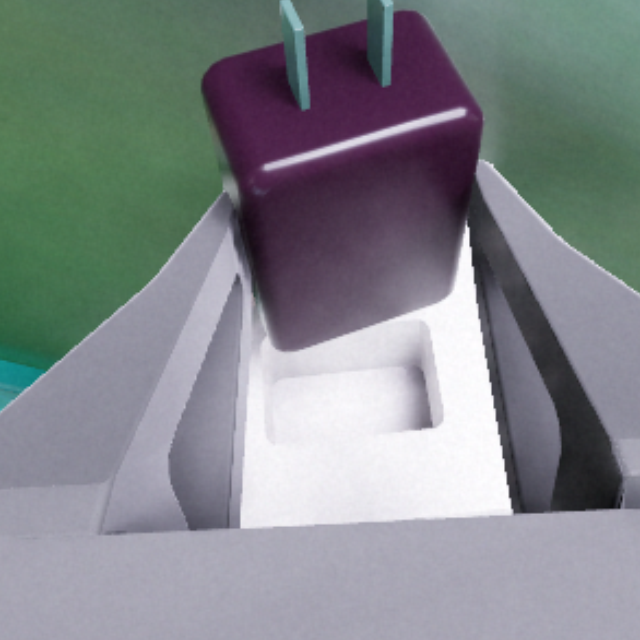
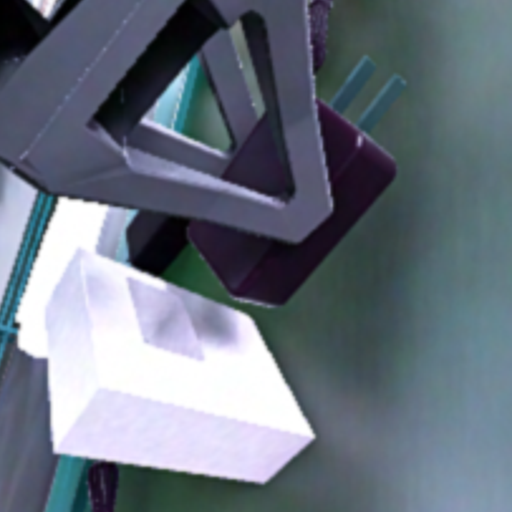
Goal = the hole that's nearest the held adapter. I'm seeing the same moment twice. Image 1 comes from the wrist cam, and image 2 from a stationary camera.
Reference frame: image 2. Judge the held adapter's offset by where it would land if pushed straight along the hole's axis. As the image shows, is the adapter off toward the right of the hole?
Yes
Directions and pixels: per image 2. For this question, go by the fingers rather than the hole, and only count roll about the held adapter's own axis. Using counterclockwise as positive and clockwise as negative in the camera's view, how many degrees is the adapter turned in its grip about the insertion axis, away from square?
+18°
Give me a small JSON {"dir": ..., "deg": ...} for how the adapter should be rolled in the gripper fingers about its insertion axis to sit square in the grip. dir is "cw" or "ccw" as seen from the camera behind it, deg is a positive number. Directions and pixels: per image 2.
{"dir": "cw", "deg": 18}
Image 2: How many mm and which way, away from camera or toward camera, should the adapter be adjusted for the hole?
5.2 mm toward the camera.
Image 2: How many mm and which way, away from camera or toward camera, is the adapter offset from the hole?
5.2 mm away from the camera.
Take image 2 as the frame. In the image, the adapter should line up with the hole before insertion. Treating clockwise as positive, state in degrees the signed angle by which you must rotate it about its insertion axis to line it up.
+14°
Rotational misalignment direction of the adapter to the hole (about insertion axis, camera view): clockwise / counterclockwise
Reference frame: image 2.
counterclockwise
